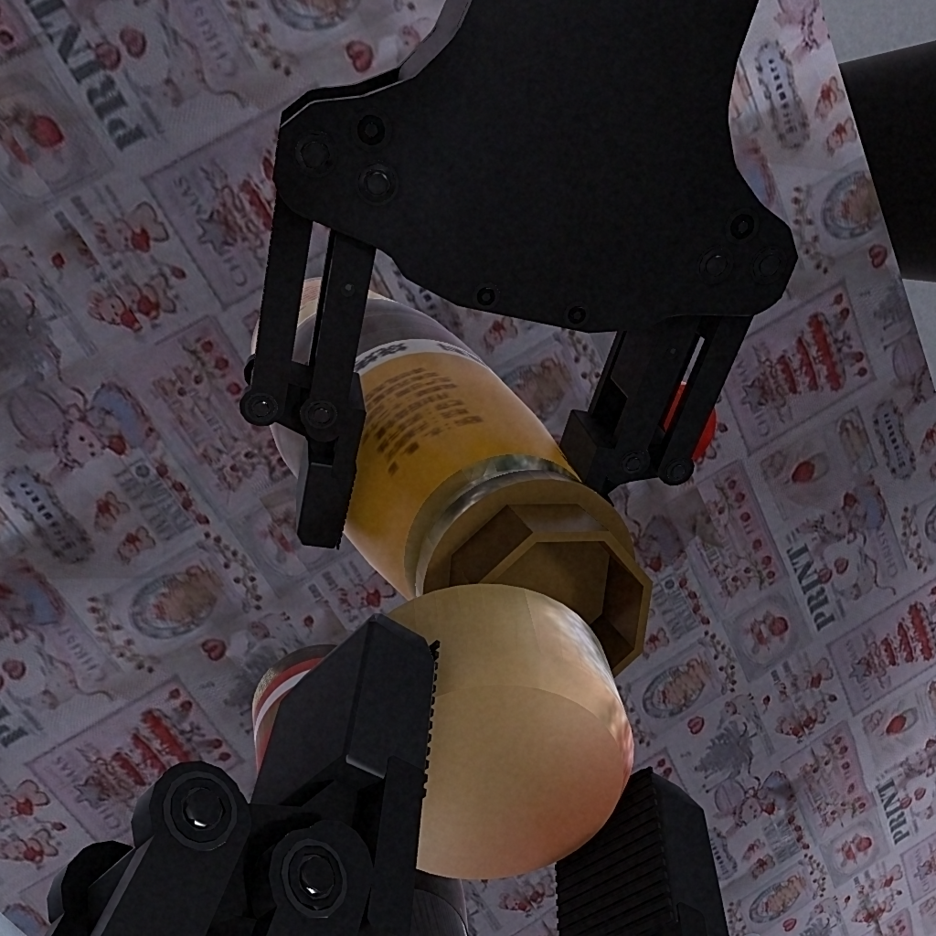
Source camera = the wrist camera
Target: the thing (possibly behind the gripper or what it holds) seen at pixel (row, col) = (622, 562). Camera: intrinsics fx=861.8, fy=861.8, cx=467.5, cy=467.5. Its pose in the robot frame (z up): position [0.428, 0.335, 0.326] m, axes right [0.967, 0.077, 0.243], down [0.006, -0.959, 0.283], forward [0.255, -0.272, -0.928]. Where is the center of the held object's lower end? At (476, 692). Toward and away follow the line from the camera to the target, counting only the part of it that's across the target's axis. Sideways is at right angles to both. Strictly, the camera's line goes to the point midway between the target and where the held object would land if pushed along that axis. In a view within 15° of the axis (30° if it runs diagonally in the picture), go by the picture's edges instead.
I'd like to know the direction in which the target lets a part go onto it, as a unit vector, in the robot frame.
[0.00, 0.00, -1.00]

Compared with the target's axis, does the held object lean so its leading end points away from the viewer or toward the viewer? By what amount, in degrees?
toward, 5°

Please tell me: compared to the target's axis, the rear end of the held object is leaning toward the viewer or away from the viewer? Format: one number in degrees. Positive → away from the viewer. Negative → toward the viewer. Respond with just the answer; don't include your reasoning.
5

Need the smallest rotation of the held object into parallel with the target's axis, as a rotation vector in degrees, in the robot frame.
[-11, 8, 0]

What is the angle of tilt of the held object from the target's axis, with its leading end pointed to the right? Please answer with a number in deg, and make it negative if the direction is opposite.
13

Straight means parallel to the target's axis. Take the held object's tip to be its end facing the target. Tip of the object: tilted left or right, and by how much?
Right by 13°

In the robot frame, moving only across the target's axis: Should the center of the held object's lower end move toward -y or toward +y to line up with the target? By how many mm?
+y, 4.7 mm

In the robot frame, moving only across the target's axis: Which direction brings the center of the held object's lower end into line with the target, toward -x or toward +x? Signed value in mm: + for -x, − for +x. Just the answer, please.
-14.4

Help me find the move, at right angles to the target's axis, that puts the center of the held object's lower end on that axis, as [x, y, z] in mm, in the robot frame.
[14.4, 4.7, 0.0]
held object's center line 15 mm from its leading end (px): (490, 784)
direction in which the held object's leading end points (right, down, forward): [-0.09, -0.46, 0.88]
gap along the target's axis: 9.0 mm
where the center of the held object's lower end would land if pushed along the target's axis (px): (459, 657)
